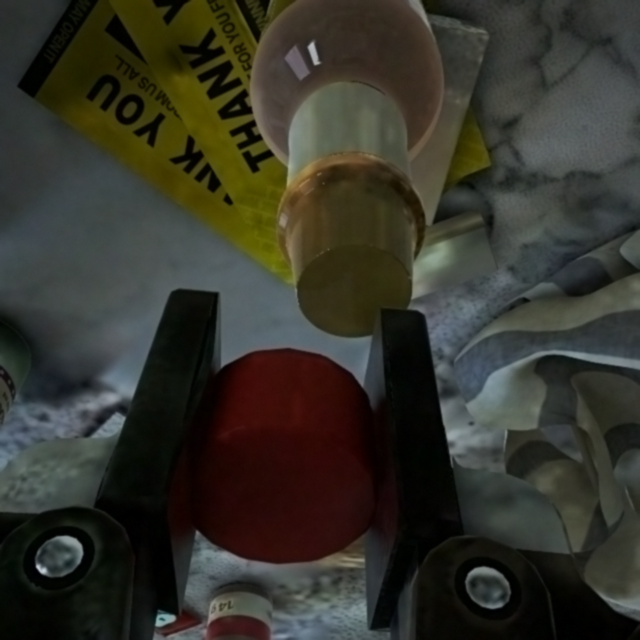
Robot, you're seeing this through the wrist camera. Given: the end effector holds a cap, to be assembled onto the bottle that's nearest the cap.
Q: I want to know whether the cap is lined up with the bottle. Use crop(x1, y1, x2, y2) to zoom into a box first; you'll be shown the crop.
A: crop(110, 170, 490, 550)
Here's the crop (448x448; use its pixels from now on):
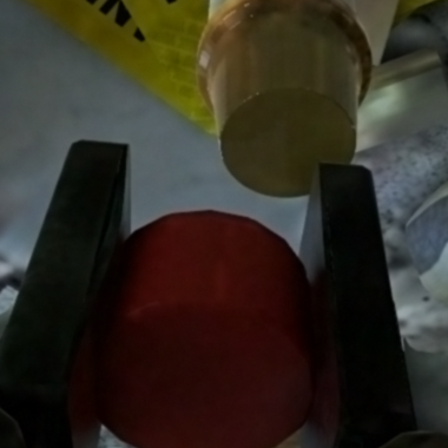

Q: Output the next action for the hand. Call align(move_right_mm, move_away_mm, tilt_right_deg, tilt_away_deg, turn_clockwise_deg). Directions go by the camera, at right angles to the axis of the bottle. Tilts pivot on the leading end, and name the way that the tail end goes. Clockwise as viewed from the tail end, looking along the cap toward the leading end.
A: align(9.6, -4.9, 0, 5, 0)
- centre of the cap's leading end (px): (207,292)
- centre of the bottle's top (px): (287,145)
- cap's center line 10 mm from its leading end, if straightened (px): (202,362)
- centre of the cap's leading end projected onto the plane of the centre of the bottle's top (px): (215,174)
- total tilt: 5°
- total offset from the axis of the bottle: 10.8 mm
